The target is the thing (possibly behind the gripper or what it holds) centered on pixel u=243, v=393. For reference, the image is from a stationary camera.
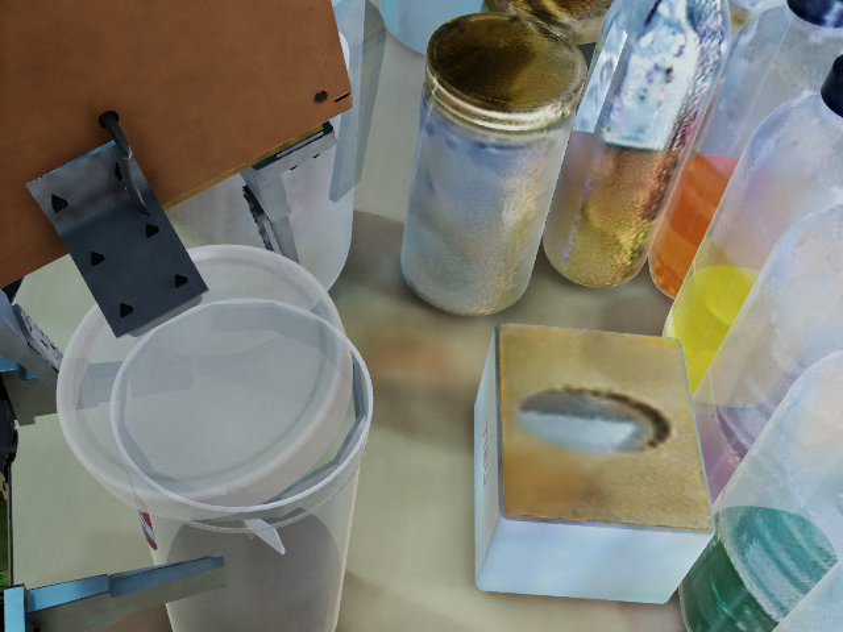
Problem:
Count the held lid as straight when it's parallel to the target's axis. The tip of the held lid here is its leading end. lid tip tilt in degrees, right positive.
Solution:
13

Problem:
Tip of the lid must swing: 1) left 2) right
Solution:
1

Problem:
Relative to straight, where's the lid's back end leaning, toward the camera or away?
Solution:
It's leaning toward the camera.

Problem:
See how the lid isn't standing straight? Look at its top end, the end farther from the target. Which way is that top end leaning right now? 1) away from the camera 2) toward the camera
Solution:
2

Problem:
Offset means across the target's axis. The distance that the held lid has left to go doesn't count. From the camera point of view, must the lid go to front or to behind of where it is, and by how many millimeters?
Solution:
To behind, 8.2 mm

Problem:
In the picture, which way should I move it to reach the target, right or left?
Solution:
right

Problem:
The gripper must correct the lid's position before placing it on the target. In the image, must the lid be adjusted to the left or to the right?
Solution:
To the right
